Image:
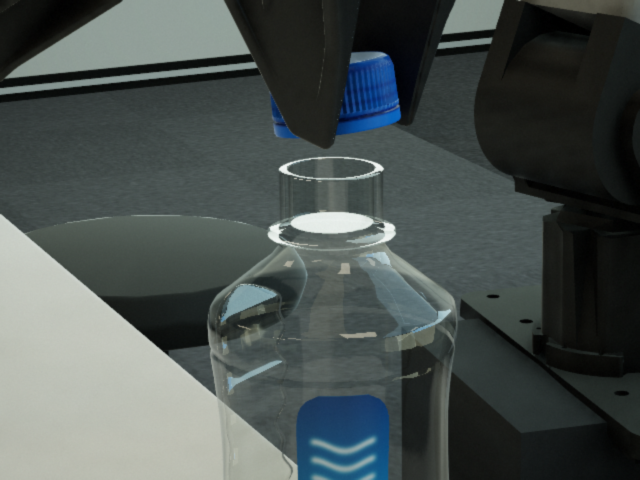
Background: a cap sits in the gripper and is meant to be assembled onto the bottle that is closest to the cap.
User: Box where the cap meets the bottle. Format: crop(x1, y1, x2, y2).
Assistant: crop(240, 30, 450, 240)
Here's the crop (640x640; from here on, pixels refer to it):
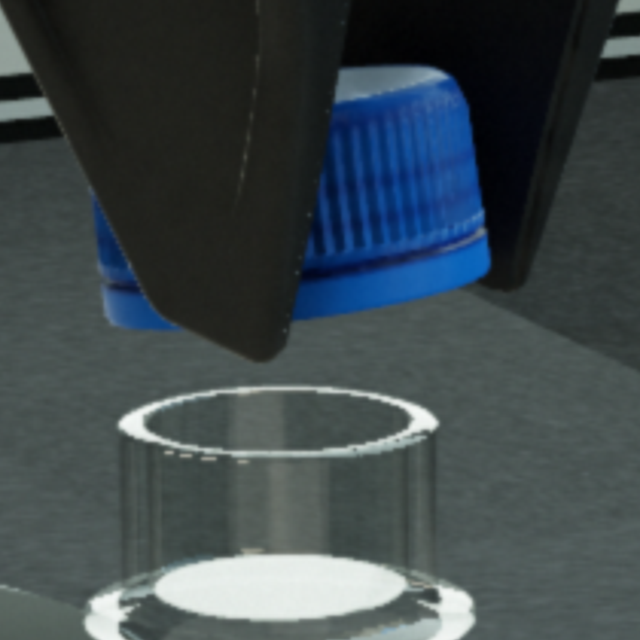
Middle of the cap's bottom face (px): (298, 293)
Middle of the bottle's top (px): (277, 420)
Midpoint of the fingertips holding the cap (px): (330, 302)
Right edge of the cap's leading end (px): (490, 267)
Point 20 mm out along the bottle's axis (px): (274, 184)
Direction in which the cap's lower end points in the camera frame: [0.13, 0.97, 0.19]
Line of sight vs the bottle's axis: 76 deg
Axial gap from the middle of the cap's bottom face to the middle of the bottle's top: 11 mm
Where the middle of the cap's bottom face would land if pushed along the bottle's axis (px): (299, 423)
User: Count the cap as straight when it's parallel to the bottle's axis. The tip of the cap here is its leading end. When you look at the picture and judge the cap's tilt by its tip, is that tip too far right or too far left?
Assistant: The tip is too far right.
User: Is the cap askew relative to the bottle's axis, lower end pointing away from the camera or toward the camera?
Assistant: Toward
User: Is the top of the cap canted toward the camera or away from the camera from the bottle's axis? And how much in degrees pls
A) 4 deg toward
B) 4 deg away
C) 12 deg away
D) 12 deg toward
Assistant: B
